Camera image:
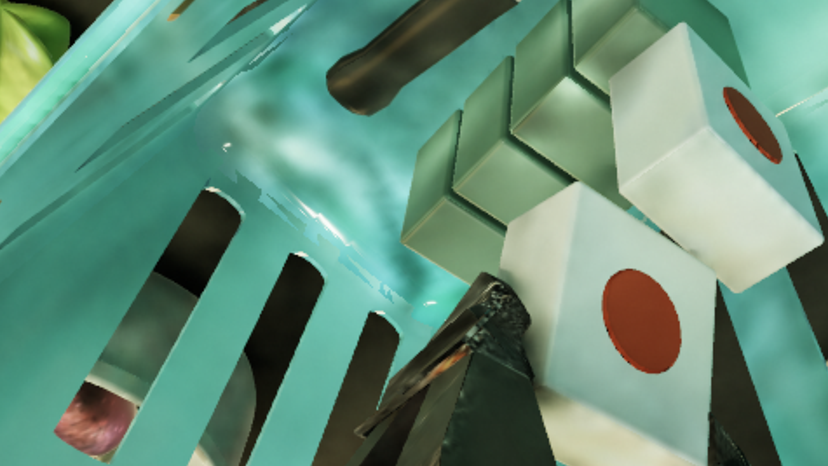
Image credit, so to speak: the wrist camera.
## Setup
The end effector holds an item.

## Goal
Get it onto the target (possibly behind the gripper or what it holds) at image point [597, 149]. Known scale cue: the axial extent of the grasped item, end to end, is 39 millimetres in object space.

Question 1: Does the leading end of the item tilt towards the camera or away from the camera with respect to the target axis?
towards

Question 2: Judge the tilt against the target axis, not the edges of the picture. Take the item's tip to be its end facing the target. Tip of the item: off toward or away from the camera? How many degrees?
Toward, 14°

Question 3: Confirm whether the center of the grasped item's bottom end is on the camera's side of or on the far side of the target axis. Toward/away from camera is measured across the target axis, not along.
camera's side

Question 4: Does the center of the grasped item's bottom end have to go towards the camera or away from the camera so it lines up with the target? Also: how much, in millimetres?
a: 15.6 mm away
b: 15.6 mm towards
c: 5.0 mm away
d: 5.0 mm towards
c

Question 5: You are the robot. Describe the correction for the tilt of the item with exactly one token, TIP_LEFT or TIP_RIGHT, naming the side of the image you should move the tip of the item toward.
TIP_LEFT

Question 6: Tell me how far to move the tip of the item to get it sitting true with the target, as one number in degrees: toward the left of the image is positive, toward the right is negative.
10°

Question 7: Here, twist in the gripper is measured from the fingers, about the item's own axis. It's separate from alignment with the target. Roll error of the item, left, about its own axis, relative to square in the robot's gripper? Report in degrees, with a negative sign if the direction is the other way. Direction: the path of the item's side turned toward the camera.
0

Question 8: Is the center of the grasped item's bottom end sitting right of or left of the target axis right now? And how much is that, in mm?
1.8 mm right

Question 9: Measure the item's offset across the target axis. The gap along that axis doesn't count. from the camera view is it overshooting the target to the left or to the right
to the right
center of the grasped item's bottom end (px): (613,245)
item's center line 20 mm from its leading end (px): (600,340)
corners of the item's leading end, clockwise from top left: (506,220), (578,176), (719,270), (642,303)
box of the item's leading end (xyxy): [506, 176, 719, 303]
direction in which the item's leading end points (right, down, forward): [0.18, -0.78, 0.60]
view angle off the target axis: 35°
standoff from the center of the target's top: 38.6 mm
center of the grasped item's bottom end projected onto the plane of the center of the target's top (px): (604,129)
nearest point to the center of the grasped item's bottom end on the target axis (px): (604,266)
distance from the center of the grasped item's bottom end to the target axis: 5.3 mm
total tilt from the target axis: 17°
